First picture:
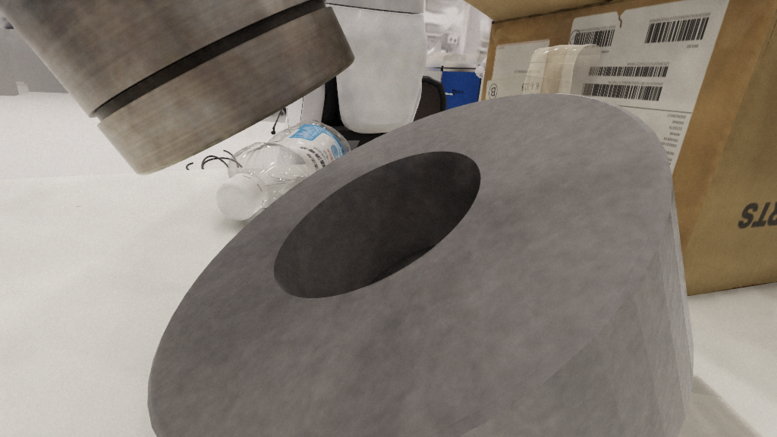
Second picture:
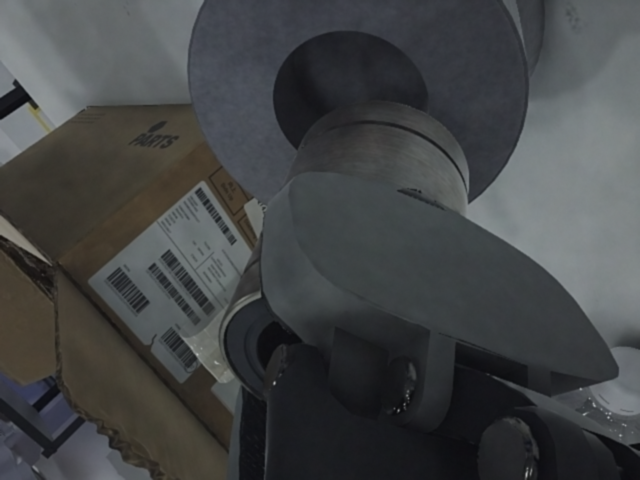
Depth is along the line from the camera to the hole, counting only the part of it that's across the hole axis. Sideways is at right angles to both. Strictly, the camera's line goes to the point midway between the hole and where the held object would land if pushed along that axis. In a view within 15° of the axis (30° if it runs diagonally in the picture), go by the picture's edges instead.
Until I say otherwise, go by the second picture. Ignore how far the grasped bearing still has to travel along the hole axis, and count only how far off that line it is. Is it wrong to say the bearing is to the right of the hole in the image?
No
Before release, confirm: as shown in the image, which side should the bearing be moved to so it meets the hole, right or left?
Left
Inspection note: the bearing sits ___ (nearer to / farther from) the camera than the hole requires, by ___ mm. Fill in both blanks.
Farther from, 2 mm
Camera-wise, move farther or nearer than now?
Nearer
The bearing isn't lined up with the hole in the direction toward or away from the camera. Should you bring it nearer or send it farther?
Nearer
